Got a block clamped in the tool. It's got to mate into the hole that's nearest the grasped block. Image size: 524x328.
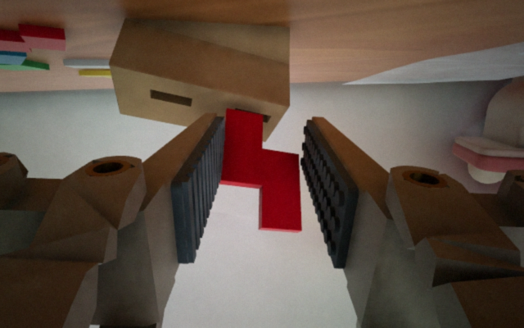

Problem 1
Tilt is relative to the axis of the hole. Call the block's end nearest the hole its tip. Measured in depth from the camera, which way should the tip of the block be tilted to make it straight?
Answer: Away from the camera
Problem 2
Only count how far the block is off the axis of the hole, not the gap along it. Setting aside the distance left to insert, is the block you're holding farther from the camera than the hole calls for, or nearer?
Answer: Nearer
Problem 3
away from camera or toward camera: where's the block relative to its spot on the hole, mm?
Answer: toward camera, 5.8 mm
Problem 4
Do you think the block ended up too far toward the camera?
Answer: Yes
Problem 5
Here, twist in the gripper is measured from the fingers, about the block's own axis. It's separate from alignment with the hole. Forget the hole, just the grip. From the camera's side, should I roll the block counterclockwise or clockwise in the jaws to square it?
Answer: counterclockwise
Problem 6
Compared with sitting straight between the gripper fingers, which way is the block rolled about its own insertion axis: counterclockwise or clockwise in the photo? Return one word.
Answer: clockwise
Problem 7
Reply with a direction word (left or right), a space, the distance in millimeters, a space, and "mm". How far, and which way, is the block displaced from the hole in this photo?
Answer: left 3.3 mm
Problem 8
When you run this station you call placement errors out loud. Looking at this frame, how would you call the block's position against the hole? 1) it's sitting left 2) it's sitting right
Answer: 1
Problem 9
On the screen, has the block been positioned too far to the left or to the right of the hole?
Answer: It has been positioned too far to the left.
